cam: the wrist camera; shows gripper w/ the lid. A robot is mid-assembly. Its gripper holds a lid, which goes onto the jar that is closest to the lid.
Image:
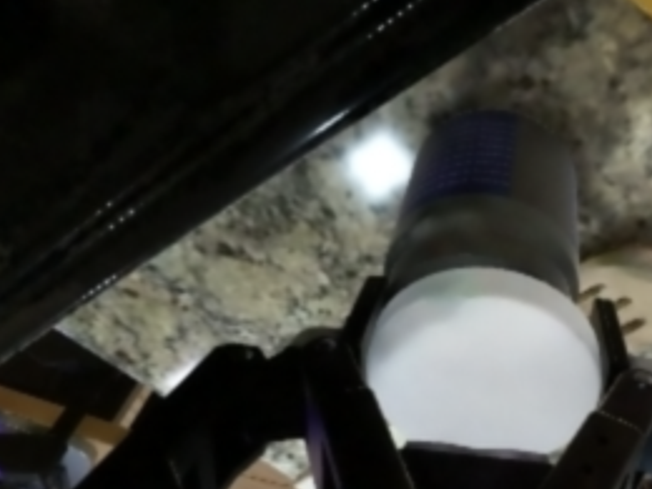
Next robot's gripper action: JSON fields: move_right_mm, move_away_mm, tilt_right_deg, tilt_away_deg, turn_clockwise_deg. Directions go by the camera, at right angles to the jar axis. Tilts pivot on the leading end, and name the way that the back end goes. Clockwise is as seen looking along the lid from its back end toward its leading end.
{"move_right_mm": -4.2, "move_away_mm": 0.1, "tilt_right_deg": 0, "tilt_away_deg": 7, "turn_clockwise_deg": 0}
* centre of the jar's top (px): (475, 326)
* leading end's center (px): (485, 358)
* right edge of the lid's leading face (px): (598, 374)
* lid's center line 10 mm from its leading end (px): (482, 385)
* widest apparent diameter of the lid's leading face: 227 px
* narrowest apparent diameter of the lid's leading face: 168 px
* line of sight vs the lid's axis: 45°
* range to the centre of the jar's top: 19.0 cm

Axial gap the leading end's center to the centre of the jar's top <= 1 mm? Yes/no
no
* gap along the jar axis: 11 mm
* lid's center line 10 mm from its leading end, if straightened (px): (481, 387)
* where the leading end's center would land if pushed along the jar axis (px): (489, 328)
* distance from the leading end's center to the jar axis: 4 mm
